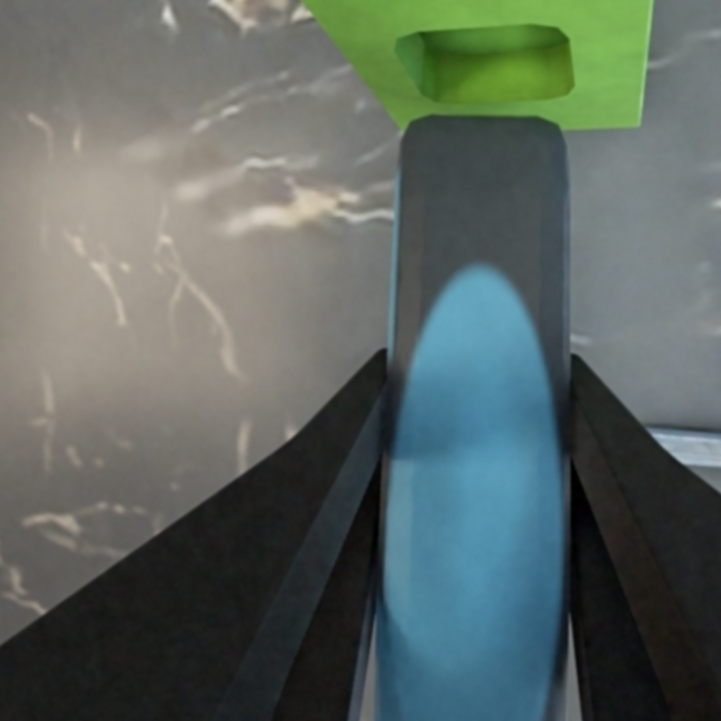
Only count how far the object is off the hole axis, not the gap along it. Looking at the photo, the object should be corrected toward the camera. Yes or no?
Yes
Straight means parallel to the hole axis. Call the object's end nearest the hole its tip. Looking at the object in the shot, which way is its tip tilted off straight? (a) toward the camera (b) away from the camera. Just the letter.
a
